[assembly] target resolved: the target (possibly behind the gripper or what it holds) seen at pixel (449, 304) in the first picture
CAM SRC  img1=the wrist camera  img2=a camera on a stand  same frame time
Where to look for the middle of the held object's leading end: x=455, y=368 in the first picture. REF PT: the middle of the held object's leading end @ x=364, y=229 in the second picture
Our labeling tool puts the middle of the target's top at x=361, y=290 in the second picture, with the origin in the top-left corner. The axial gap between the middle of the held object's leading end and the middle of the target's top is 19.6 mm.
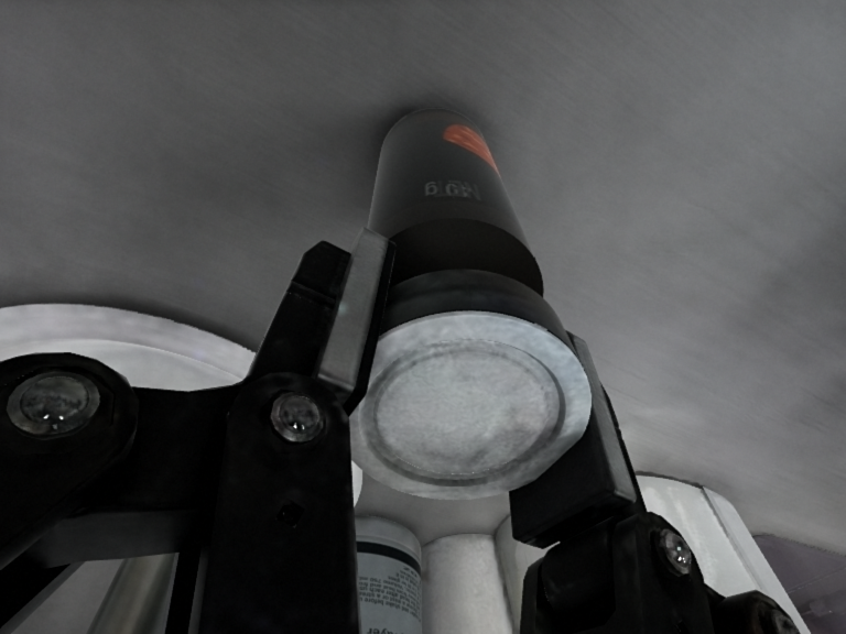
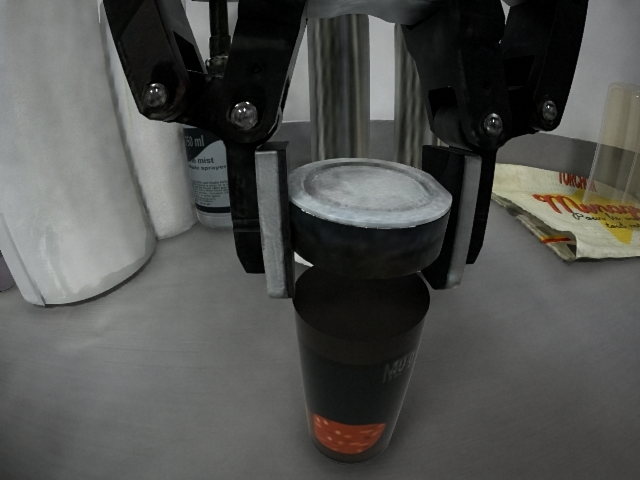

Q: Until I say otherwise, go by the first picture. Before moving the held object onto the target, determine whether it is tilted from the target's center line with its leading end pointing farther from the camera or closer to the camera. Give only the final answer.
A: farther
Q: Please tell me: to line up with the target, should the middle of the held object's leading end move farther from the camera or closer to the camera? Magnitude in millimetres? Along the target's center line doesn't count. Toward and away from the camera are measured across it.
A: 0 mm
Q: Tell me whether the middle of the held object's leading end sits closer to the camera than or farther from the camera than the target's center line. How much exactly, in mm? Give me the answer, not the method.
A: 0 mm
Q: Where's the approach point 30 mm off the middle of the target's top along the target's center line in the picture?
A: x=461, y=412
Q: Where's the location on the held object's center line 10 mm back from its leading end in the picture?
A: x=459, y=408
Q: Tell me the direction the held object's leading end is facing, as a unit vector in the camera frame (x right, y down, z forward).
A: [-0.01, -0.55, 0.84]
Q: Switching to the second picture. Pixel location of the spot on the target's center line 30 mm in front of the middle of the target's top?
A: x=365, y=191
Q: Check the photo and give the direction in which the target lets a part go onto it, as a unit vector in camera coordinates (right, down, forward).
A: [0.03, 0.88, 0.48]
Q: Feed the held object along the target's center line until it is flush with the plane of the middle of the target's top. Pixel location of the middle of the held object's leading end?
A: x=361, y=290
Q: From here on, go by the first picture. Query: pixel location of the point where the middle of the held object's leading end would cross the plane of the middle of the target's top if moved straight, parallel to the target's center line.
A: x=448, y=304
